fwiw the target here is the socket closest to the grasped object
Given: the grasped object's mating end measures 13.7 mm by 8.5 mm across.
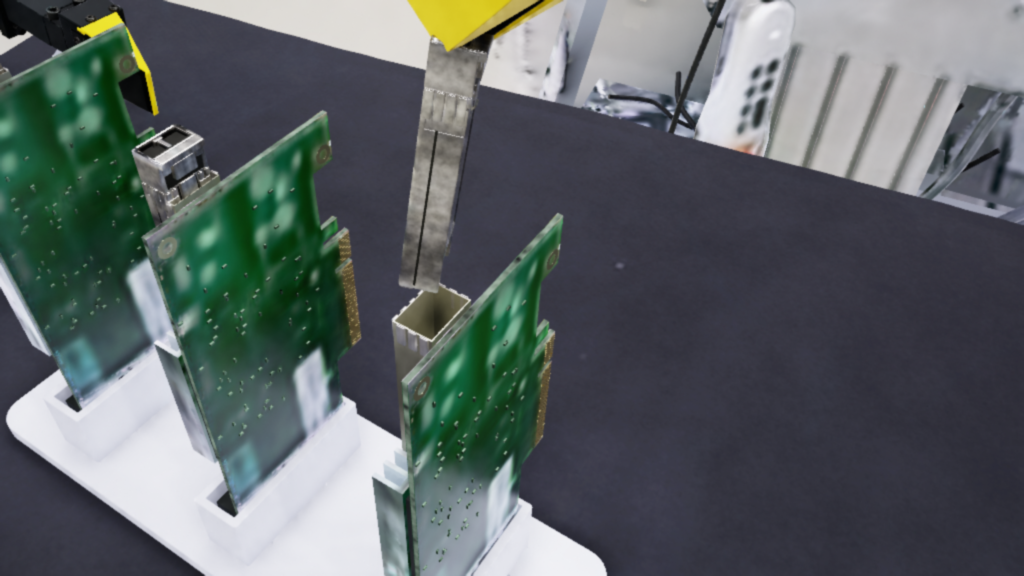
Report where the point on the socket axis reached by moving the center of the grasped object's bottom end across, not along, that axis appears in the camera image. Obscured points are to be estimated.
(431, 295)
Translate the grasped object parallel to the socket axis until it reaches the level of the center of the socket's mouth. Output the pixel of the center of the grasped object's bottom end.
(424, 287)
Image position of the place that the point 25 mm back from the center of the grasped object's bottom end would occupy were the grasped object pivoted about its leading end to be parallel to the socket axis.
(420, 180)
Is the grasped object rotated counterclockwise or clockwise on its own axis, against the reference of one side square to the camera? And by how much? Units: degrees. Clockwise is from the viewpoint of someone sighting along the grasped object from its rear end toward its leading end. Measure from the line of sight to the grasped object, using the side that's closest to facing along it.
6° clockwise
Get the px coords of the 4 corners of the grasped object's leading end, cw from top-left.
(411, 247), (449, 256), (436, 296), (397, 287)
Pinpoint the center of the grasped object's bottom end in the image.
(423, 271)
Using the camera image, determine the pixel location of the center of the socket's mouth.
(432, 310)
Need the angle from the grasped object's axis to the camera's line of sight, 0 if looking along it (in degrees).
49
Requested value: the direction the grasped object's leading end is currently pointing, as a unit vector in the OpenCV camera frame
[-0.18, 0.73, 0.66]
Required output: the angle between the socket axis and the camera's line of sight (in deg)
43
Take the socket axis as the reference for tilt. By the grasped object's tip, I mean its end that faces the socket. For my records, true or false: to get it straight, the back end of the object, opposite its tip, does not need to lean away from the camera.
True
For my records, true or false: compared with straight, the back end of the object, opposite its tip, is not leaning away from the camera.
False
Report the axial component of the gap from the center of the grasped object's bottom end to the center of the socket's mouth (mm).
4.8
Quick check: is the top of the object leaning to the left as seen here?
No.
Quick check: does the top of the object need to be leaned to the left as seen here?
Yes.
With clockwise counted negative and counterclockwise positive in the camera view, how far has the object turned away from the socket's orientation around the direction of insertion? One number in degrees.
+24°
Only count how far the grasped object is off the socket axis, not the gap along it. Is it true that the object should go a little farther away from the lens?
No
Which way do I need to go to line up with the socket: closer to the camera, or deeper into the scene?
Closer to the camera.
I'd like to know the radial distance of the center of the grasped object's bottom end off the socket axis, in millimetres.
7.3
